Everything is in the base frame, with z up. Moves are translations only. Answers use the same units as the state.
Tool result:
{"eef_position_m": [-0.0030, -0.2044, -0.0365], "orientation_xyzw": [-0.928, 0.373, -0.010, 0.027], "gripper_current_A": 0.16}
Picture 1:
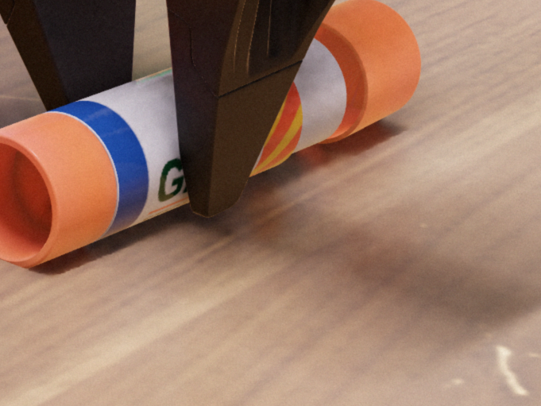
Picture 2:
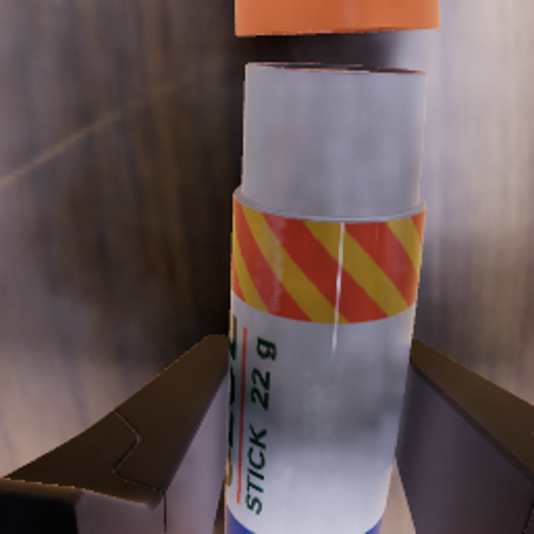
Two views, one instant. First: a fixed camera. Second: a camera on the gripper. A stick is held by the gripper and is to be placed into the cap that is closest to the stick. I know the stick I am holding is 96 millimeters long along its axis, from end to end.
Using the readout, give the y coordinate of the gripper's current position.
-0.2044

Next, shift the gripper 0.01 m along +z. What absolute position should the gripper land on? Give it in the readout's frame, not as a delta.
[-0.0030, -0.2044, -0.0265]

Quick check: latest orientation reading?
[-0.928, 0.373, -0.010, 0.027]
